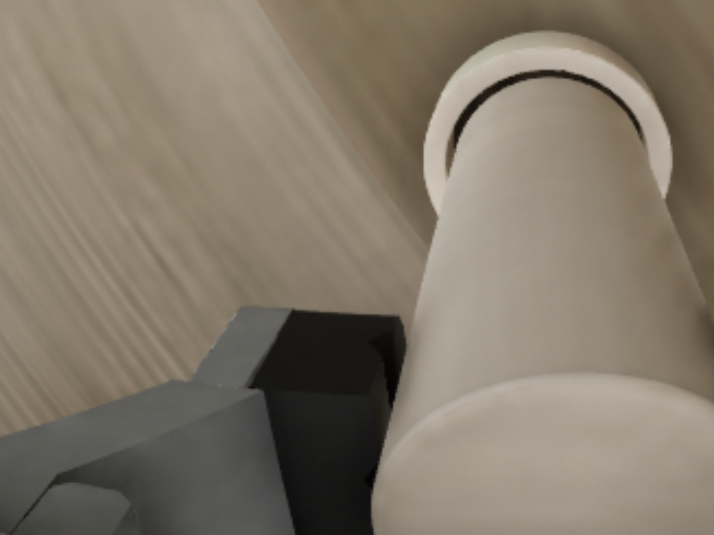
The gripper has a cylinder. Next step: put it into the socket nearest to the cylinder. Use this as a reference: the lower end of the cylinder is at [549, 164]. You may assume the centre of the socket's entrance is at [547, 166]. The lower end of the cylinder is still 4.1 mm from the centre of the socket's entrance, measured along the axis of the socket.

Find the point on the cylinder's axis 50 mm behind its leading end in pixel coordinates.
[556, 311]
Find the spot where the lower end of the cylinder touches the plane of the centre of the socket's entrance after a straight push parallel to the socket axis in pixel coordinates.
[548, 156]
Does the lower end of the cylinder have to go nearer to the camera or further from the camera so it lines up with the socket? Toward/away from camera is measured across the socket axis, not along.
further
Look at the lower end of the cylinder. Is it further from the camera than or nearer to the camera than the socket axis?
nearer
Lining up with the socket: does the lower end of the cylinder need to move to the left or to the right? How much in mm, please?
0 mm
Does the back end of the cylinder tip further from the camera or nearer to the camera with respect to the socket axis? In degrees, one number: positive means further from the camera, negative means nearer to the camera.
+0.8
